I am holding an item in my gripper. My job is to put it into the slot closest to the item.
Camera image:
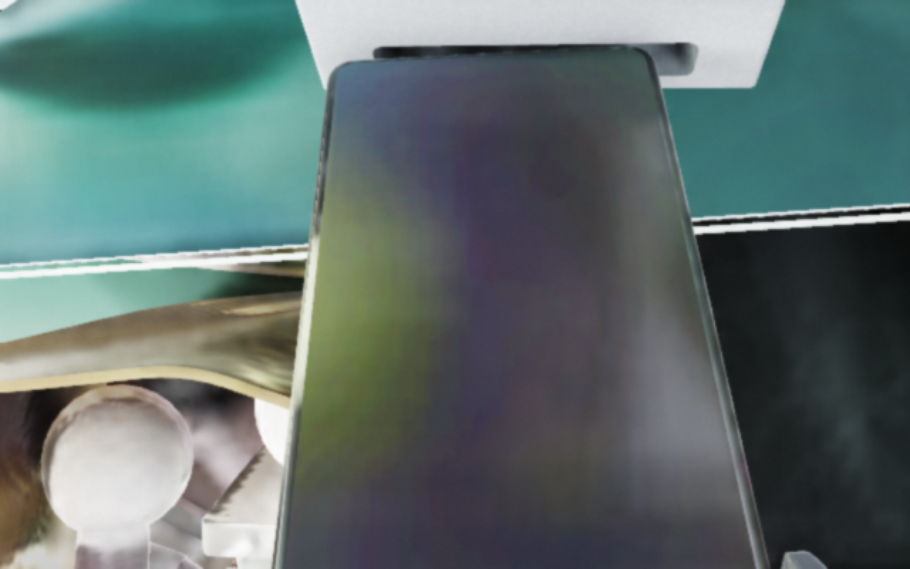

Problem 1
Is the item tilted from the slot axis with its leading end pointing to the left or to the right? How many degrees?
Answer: Left, 4°
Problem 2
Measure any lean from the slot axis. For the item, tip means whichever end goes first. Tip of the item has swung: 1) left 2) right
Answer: 1
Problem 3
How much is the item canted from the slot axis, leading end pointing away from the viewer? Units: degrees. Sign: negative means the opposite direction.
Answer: 10
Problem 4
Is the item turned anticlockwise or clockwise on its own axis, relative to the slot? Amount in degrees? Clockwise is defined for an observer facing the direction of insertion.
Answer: Clockwise, 1°
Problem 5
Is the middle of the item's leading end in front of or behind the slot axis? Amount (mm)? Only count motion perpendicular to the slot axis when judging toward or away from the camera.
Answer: In front, 2.0 mm
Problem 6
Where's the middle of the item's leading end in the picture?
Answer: [489, 66]
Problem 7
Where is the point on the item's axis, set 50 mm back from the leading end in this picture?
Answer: [499, 241]
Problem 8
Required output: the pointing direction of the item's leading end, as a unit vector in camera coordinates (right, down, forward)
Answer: [-0.01, -0.80, 0.59]
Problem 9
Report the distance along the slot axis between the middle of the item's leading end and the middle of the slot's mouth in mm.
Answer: 3.4 mm
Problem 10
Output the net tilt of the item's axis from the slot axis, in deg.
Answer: 10°
